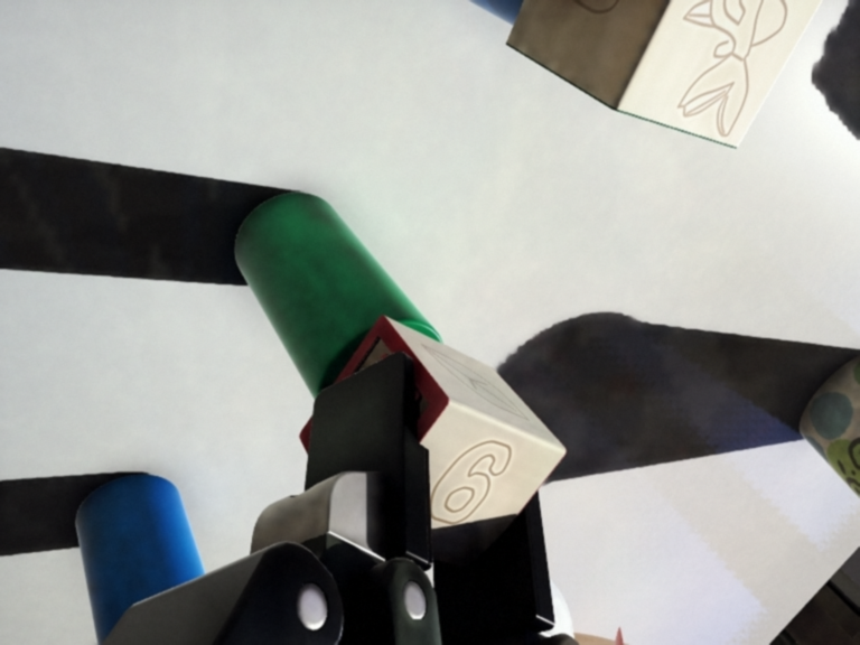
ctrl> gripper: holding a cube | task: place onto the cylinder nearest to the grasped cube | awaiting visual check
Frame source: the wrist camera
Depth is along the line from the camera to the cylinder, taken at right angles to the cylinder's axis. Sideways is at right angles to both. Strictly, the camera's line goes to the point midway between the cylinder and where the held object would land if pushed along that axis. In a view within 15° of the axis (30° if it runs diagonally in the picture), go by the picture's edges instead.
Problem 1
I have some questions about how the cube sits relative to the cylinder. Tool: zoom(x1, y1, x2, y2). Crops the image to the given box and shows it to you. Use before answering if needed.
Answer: zoom(220, 270, 560, 610)
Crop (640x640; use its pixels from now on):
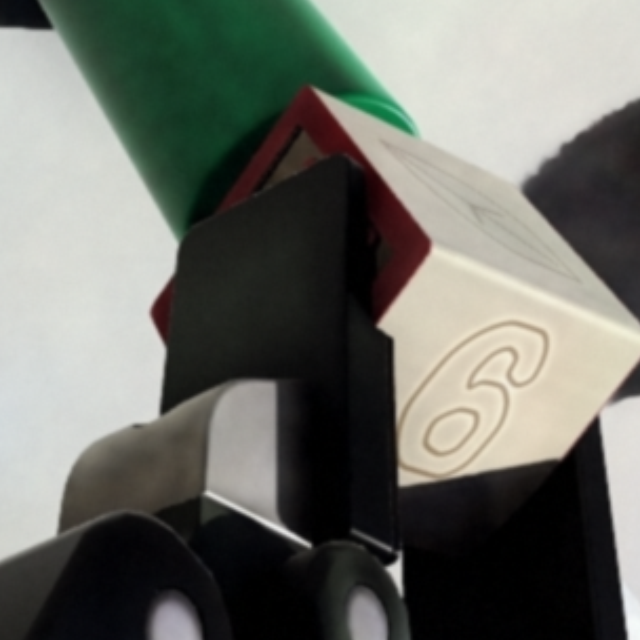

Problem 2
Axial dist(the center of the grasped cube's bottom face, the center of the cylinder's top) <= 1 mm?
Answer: No

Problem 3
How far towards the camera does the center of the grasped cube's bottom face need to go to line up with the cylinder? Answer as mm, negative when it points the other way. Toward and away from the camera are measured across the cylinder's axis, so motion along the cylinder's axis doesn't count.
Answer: 0.5

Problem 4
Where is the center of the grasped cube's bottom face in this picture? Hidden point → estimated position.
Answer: [335, 241]

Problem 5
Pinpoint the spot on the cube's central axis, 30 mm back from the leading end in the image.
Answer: [456, 421]

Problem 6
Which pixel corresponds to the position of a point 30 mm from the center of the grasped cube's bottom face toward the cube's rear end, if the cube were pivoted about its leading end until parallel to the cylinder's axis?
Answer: [469, 442]

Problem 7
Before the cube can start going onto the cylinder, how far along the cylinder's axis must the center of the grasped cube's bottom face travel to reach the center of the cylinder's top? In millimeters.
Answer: 6.2 mm

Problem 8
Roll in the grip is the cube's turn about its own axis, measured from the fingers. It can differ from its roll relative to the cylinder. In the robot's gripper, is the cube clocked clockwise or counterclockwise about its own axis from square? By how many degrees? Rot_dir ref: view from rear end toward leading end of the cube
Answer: Counterclockwise, 10°

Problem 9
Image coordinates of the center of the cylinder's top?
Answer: [310, 204]

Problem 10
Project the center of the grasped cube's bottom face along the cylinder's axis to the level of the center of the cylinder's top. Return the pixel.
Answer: [312, 206]

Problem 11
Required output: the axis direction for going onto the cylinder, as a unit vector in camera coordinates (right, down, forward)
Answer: [-0.45, -0.56, 0.70]

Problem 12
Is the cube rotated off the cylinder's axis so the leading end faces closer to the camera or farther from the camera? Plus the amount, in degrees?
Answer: Farther, 7°

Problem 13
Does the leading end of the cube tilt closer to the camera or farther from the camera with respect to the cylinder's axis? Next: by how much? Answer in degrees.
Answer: Farther, 7°

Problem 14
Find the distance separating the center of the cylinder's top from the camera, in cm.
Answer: 16.2 cm

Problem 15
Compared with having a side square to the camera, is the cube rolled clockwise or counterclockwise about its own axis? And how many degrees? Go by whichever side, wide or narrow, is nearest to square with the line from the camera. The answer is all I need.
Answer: Counterclockwise, 27°

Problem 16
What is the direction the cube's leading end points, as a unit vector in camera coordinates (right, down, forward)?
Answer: [-0.40, -0.47, 0.78]
